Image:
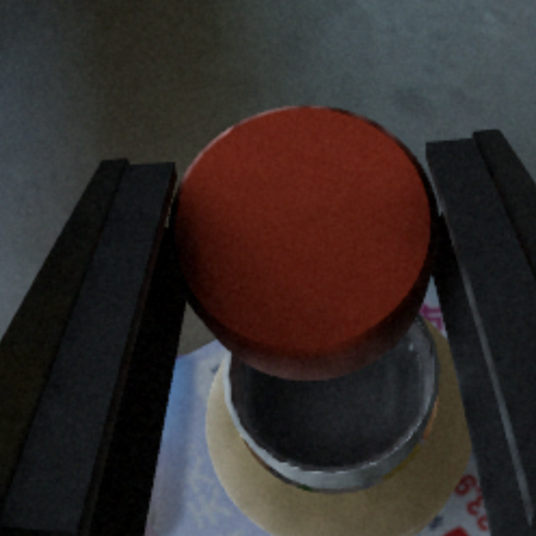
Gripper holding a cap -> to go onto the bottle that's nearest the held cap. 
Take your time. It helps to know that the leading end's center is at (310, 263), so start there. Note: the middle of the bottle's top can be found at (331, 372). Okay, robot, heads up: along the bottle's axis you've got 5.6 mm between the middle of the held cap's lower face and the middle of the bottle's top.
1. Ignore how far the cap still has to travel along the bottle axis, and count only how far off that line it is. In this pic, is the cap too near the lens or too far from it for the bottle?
Too far
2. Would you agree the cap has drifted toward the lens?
No
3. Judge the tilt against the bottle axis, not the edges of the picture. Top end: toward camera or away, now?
toward
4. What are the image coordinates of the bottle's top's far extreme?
(312, 274)
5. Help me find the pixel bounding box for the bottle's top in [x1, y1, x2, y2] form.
[223, 273, 439, 478]
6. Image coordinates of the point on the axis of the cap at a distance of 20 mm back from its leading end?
(301, 221)
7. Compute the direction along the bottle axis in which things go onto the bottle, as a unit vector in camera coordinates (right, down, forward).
[0.14, 0.59, 0.80]
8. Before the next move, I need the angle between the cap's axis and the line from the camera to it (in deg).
18 degrees
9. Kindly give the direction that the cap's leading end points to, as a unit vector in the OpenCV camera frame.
[0.13, 0.52, 0.84]
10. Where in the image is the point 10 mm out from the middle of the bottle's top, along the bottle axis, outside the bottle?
(328, 357)
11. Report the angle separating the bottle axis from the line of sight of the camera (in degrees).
14 degrees
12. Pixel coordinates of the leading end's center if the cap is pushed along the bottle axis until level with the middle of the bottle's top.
(312, 274)
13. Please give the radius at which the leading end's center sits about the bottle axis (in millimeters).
18.0 mm
